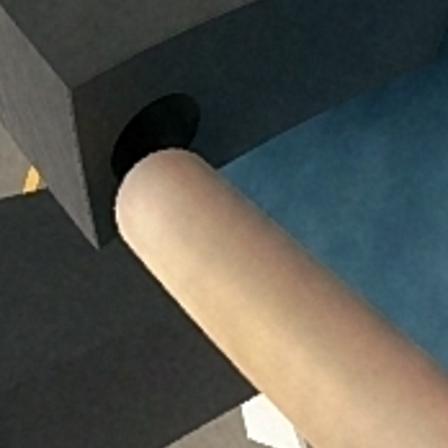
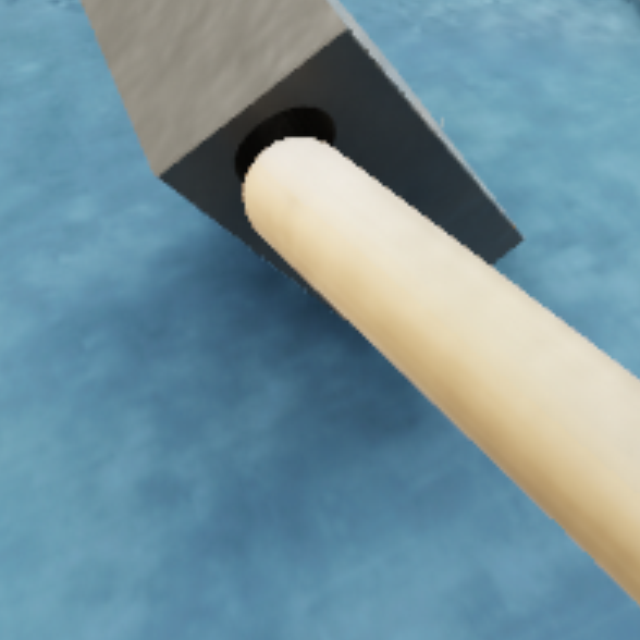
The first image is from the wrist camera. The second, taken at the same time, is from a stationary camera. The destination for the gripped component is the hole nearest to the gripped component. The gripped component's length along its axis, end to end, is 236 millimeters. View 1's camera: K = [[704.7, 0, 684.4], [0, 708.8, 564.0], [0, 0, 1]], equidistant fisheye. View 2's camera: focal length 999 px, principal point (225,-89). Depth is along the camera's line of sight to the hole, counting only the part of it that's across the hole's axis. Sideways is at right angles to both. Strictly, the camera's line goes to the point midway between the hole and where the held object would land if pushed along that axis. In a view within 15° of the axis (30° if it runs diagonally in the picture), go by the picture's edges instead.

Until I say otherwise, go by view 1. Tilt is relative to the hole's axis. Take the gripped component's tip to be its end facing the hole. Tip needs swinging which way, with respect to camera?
Toward the camera.
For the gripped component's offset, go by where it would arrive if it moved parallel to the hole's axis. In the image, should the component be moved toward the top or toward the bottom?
Top
